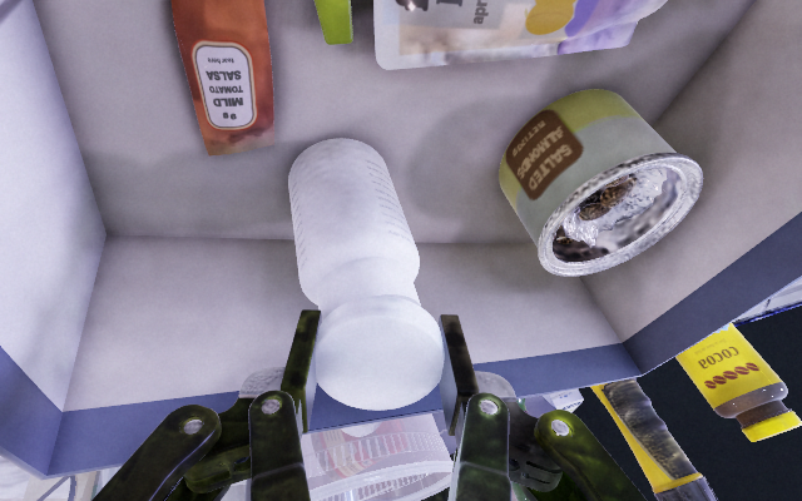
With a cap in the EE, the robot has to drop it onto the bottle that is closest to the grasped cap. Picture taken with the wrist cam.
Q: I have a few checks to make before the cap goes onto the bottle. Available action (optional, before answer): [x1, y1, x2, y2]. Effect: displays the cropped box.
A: [290, 240, 510, 460]
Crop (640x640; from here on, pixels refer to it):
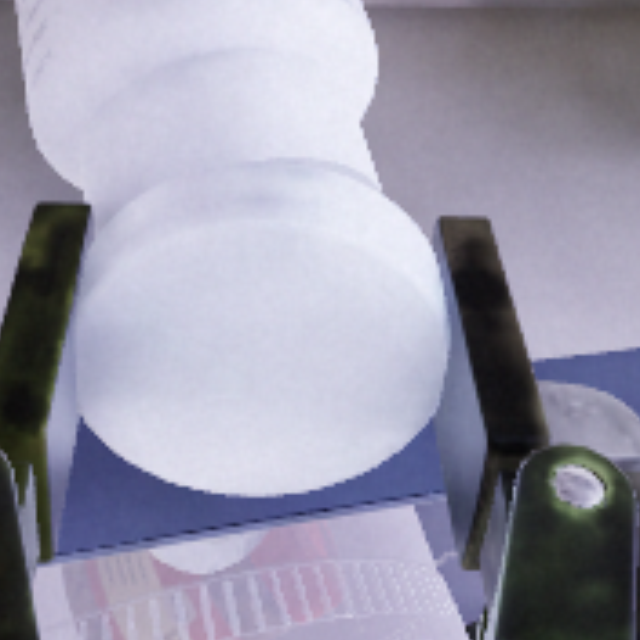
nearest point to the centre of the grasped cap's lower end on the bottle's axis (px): (262,320)
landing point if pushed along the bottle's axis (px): (242,228)
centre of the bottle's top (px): (244,245)
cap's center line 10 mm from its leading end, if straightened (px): (278,378)
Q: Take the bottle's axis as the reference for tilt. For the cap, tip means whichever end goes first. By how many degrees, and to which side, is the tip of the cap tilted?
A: 10° to the right
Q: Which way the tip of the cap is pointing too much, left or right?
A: It points too much to the right.
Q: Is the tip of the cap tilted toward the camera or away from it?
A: away
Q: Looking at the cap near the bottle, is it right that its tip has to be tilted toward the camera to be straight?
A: Yes
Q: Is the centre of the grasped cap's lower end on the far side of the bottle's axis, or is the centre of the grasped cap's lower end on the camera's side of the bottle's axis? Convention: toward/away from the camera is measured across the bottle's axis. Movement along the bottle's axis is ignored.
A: camera's side
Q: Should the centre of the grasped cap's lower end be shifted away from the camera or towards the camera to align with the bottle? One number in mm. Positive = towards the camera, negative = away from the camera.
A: -4.6
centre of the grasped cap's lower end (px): (260,304)
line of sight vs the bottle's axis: 61°
